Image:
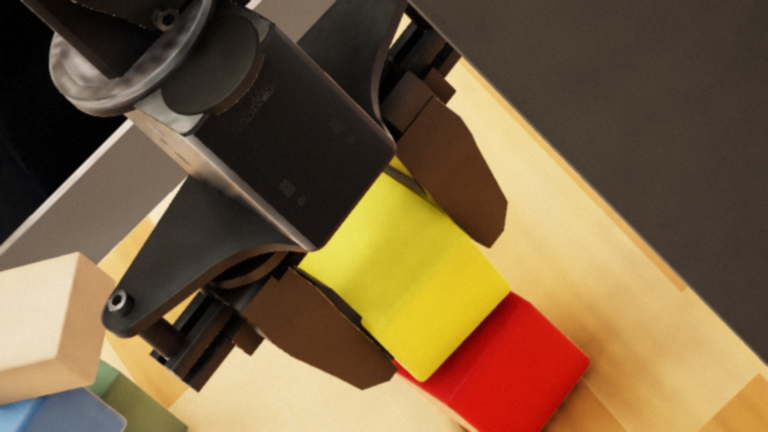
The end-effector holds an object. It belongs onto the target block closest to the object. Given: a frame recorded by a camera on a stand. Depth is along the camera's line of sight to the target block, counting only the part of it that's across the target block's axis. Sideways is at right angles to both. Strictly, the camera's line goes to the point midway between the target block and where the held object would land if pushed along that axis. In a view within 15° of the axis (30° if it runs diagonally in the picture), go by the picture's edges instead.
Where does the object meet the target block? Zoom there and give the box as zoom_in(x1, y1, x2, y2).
zoom_in(280, 142, 570, 432)
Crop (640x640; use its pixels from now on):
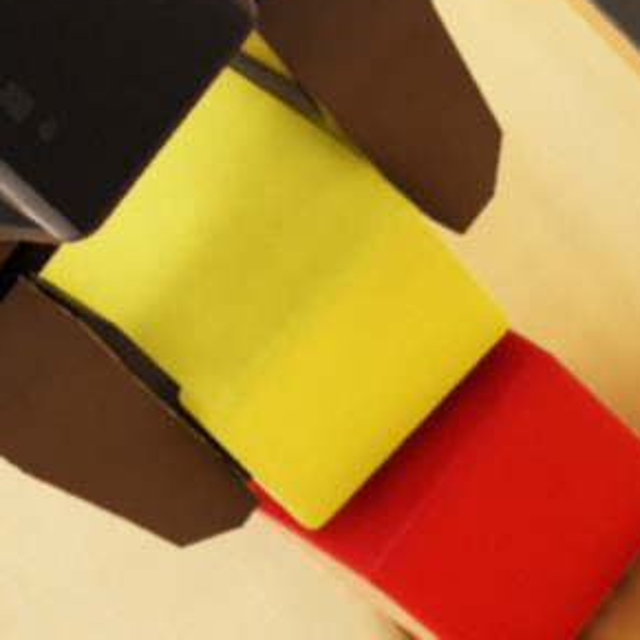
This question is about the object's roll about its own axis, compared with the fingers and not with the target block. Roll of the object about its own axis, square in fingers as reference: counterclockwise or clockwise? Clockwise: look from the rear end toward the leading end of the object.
clockwise
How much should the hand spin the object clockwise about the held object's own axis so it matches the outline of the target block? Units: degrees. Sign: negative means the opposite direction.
-6
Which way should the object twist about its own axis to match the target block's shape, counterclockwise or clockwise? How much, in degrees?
6° counterclockwise
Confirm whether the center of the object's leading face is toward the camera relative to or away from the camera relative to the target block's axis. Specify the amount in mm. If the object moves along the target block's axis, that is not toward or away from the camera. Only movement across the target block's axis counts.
5.4 mm away
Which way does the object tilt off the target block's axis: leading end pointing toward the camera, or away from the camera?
away
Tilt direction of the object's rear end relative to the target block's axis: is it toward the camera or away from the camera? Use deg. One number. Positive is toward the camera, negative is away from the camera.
15
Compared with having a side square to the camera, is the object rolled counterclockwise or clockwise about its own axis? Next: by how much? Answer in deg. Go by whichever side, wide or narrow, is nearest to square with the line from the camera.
5° counterclockwise
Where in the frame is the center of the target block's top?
(377, 412)
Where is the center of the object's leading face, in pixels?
(327, 350)
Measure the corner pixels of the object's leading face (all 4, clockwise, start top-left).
(337, 168), (518, 325), (317, 538), (140, 375)
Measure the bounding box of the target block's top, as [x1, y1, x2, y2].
[210, 249, 549, 581]
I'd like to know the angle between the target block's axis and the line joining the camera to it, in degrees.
47
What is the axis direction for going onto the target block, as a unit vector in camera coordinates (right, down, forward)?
[0.56, 0.52, 0.65]
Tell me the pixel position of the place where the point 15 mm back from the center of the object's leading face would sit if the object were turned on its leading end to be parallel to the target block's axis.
(246, 277)
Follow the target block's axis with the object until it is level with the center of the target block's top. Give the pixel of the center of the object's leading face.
(359, 379)
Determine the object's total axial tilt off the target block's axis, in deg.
16
